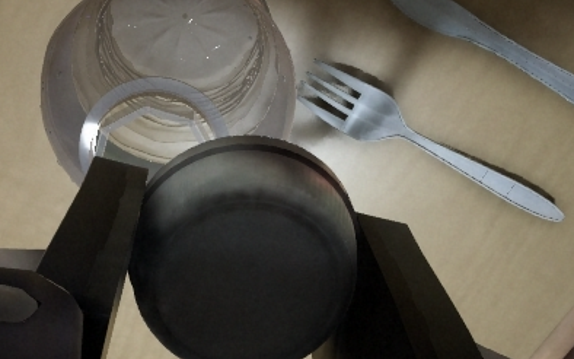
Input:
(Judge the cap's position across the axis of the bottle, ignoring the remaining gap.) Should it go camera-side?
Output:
No.

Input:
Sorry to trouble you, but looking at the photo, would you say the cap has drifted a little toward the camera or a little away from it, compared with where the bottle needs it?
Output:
toward

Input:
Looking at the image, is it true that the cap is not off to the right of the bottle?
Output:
No

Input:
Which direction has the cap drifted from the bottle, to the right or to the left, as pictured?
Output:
It has drifted to the right.

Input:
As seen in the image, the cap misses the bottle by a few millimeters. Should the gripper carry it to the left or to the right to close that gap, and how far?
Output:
To the left, 14 mm
